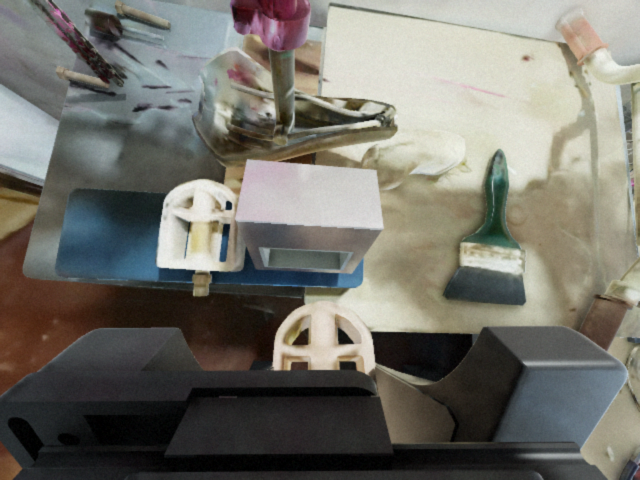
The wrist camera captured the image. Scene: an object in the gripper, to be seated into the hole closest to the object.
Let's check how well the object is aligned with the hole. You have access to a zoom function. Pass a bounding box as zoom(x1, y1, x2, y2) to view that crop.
zoom(260, 180, 470, 390)
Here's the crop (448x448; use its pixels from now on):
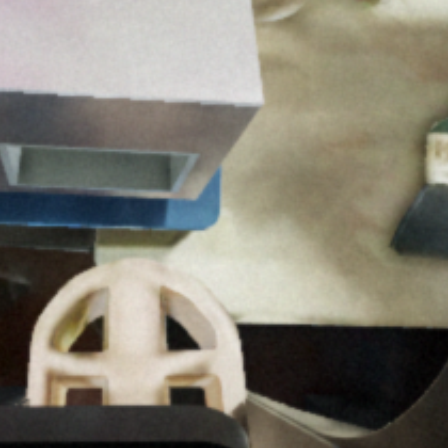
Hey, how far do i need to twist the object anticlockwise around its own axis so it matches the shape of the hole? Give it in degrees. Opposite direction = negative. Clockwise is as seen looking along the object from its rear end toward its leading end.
-6
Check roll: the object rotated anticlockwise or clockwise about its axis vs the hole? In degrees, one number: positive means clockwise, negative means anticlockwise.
-6
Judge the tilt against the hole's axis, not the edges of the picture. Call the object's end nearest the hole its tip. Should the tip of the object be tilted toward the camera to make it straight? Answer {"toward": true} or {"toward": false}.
{"toward": true}
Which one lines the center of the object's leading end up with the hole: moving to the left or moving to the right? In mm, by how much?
14 mm left
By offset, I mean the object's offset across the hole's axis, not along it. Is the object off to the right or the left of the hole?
It's off to the right.
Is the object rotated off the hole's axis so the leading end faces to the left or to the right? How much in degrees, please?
1° left
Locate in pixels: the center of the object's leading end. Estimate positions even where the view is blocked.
x=133, y=273
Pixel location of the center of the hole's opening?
x=97, y=170
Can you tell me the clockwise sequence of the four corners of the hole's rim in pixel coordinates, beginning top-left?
x=6, y=145, x=190, y=155, x=171, y=191, x=16, y=184
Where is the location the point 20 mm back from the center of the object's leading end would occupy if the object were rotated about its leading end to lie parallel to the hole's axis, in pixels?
x=133, y=338
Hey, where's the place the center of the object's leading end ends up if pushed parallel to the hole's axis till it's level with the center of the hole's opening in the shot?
x=134, y=171
